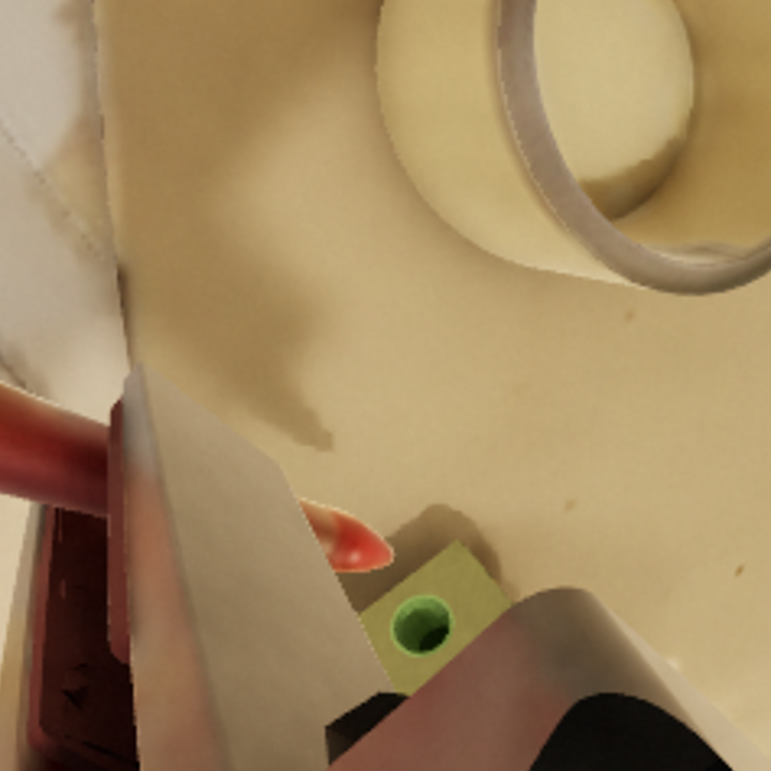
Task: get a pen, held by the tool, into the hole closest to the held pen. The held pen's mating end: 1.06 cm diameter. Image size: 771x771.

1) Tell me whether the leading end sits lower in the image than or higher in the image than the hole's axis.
higher

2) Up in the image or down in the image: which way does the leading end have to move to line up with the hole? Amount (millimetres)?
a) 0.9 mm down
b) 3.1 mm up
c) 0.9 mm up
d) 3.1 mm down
d

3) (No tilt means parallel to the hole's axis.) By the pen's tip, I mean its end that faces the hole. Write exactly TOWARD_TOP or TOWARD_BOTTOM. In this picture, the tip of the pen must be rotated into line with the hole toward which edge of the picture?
TOWARD_BOTTOM

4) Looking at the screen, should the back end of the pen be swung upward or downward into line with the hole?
upward

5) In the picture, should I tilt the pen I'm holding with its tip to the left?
Yes

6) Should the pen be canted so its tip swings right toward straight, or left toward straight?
Left

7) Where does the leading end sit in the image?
[383, 555]

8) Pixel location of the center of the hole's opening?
[421, 625]

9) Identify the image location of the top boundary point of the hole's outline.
[421, 597]

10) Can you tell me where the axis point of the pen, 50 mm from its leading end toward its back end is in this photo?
[237, 512]

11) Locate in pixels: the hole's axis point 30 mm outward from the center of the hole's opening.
[379, 575]

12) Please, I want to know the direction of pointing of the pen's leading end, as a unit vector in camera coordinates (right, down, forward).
[0.43, 0.19, 0.89]

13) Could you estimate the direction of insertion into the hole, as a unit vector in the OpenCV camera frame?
[0.33, 0.46, 0.82]

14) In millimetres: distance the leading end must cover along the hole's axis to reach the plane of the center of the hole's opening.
32.0 mm

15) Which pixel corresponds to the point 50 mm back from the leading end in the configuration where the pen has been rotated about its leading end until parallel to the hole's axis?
[274, 415]

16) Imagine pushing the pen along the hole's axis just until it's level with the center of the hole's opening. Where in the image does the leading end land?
[427, 611]

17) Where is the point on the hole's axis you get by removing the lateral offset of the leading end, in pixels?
[376, 571]
